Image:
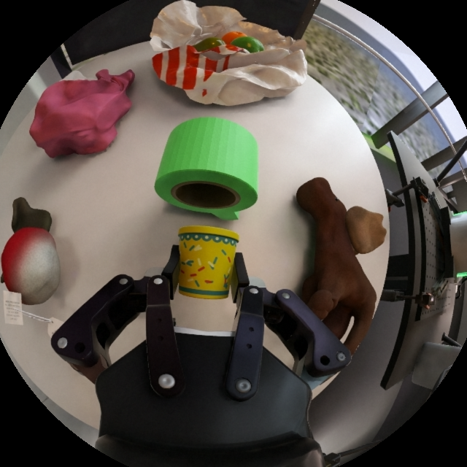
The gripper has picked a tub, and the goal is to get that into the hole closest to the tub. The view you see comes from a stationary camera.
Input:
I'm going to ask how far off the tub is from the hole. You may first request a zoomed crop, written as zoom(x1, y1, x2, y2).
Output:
zoom(130, 170, 320, 360)
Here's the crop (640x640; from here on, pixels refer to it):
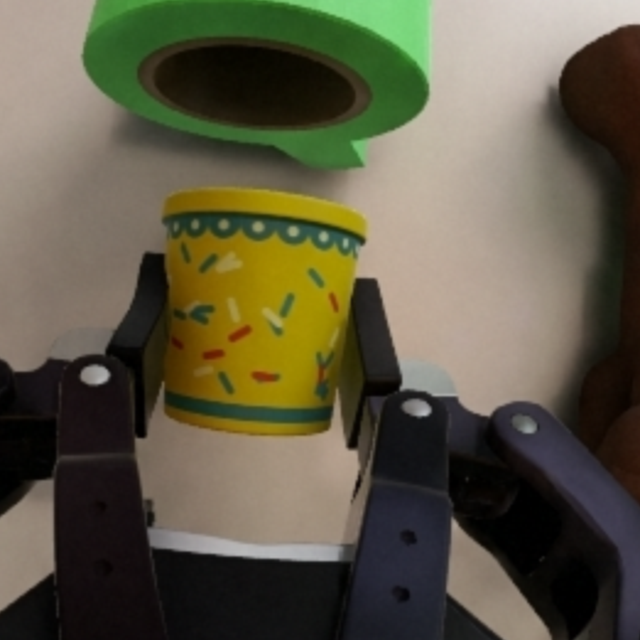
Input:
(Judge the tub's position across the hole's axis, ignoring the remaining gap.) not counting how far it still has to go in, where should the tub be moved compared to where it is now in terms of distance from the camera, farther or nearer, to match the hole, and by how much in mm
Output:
nearer, 2.7 mm
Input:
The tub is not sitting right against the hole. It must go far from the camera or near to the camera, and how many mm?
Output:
Near to the camera, by 2.7 mm.
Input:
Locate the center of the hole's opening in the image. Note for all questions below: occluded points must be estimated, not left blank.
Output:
(253, 91)
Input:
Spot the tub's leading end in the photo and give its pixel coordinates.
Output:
(265, 214)
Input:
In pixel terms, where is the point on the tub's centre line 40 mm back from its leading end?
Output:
(248, 390)
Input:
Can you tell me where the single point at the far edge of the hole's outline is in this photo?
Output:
(251, 125)
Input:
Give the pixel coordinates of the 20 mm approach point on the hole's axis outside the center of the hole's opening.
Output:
(243, 173)
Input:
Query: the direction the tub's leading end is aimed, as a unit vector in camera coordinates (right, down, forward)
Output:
[0.08, -0.97, 0.21]
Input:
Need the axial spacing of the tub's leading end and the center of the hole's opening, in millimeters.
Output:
28.3 mm
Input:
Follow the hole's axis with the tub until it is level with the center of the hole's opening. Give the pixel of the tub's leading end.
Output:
(277, 98)
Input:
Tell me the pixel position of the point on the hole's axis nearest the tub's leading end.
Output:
(239, 209)
